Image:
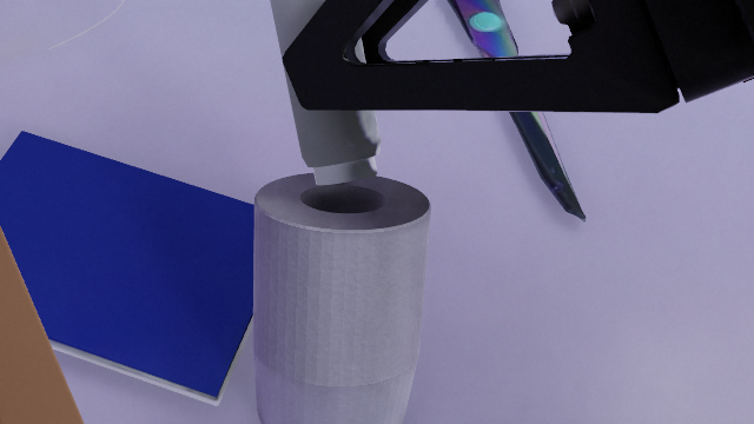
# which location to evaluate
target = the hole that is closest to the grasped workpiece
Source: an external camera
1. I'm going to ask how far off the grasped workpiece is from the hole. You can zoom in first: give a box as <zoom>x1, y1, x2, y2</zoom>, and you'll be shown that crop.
<zoom>190, 0, 490, 300</zoom>
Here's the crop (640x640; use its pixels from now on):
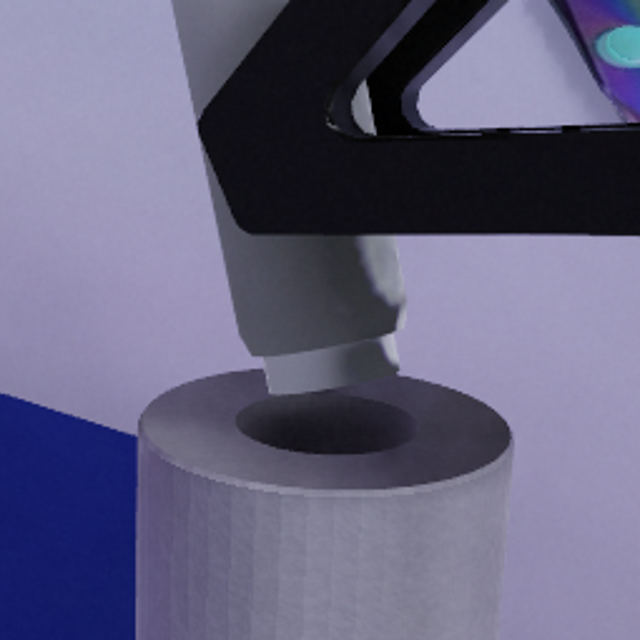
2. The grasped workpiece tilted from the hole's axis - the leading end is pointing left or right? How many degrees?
right, 14 degrees
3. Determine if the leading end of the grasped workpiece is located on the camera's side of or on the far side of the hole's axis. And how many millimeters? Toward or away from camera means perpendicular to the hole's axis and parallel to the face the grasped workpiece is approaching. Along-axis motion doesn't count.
camera's side, 0.4 mm
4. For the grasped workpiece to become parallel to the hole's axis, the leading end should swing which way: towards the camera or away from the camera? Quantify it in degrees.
away, 12 degrees
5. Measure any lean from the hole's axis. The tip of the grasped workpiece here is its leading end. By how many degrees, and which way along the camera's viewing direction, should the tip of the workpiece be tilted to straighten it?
12° away from the camera
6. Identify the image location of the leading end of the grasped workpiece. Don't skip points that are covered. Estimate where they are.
[335, 382]
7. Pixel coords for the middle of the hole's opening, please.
[327, 423]
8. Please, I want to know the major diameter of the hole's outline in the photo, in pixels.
184 px
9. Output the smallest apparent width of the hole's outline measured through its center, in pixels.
61 px
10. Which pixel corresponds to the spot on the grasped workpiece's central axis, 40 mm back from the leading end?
[263, 12]
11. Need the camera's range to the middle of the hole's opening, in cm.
21.7 cm
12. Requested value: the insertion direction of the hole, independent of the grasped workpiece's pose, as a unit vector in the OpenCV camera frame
[-0.06, 0.94, 0.34]
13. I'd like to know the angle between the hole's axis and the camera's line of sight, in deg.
71 degrees
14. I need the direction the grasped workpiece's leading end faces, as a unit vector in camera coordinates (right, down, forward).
[0.19, 0.97, 0.14]
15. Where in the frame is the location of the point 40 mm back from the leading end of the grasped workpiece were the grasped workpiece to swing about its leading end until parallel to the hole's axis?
[352, 8]
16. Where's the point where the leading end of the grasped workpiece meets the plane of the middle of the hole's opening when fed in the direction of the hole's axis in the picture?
[333, 424]
